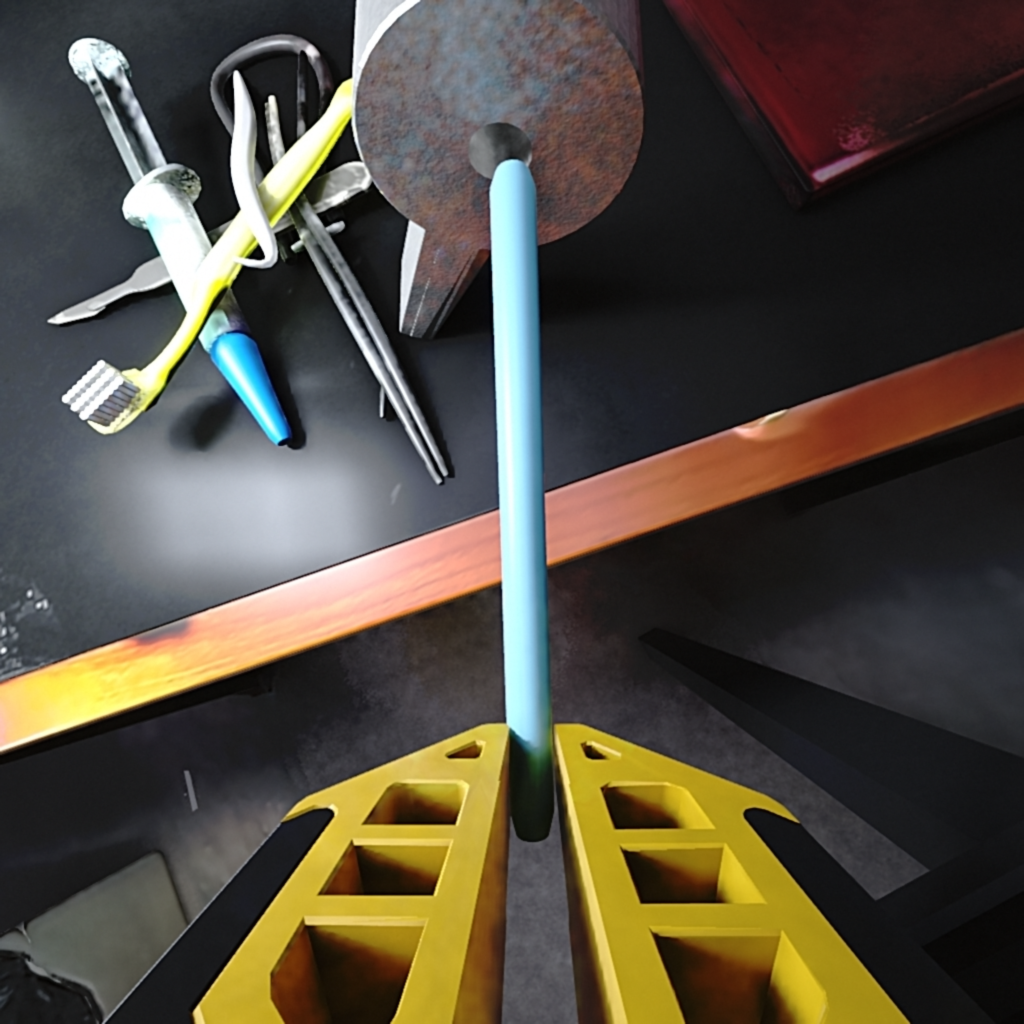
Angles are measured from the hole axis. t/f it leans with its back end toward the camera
false
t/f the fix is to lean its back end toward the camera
true
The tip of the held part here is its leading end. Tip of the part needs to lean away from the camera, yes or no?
Yes
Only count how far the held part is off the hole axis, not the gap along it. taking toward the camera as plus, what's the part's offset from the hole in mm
+3 mm
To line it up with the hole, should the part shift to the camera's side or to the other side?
the other side
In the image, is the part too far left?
No
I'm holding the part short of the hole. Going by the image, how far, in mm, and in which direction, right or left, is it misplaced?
3 mm, right
